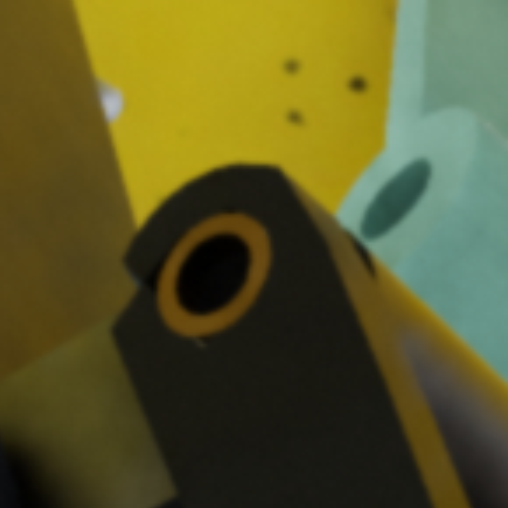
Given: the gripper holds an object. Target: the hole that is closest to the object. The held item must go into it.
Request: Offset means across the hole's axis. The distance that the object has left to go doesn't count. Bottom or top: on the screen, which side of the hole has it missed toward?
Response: bottom
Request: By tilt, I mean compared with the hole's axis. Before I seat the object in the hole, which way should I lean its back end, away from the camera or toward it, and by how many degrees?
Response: Away from the camera, by 23 degrees.
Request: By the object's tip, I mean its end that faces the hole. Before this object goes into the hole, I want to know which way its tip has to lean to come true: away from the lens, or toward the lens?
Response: Toward the lens
